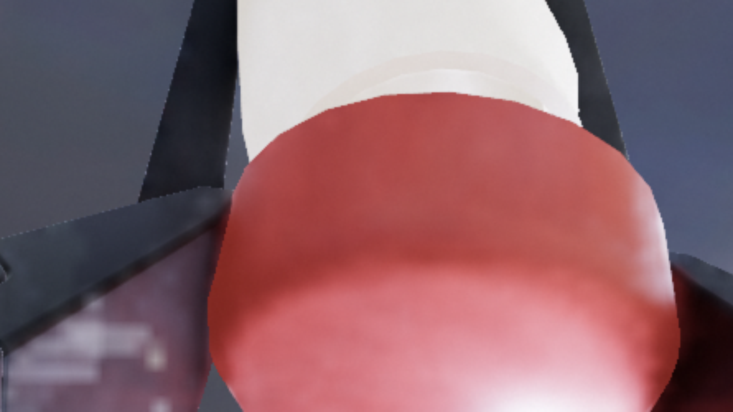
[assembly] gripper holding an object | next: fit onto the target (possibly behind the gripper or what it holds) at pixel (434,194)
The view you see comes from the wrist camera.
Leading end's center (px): (441, 249)
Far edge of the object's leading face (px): (482, 366)
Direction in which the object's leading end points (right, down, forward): [0.08, -0.70, 0.71]
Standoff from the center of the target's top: 9.2 mm
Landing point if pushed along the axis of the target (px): (426, 194)
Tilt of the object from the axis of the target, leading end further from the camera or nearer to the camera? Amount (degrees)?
10° nearer
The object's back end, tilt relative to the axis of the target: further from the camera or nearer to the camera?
Further
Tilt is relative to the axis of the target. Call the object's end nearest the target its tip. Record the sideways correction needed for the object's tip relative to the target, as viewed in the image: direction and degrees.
Left, 14°
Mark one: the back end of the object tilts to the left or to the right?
left
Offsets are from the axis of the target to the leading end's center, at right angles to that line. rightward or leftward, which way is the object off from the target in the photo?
leftward
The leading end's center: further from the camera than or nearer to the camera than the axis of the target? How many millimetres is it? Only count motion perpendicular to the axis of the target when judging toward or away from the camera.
0.3 mm nearer
